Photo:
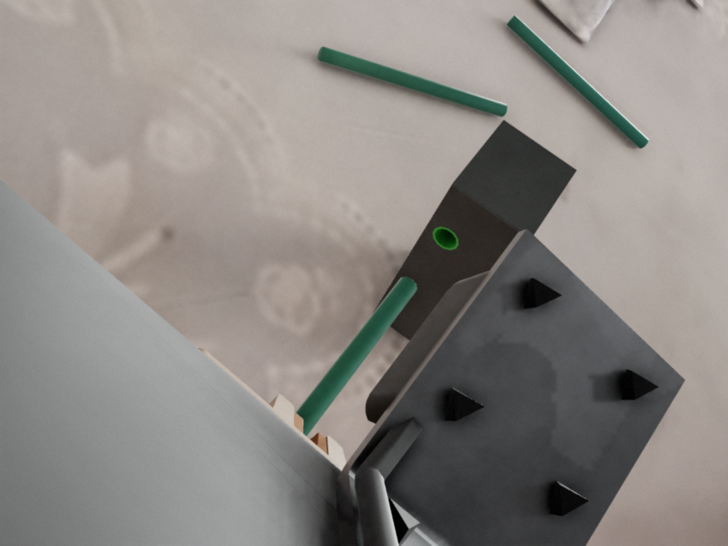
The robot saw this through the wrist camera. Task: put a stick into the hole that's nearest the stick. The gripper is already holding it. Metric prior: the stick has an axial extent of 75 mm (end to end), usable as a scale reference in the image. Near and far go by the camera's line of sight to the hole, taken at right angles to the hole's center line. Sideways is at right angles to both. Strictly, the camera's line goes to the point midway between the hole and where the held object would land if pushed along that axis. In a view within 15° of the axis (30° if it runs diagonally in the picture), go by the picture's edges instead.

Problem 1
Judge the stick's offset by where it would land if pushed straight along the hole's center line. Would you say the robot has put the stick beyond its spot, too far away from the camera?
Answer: Yes
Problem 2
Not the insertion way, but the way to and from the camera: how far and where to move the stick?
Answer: 2 mm closer to the camera
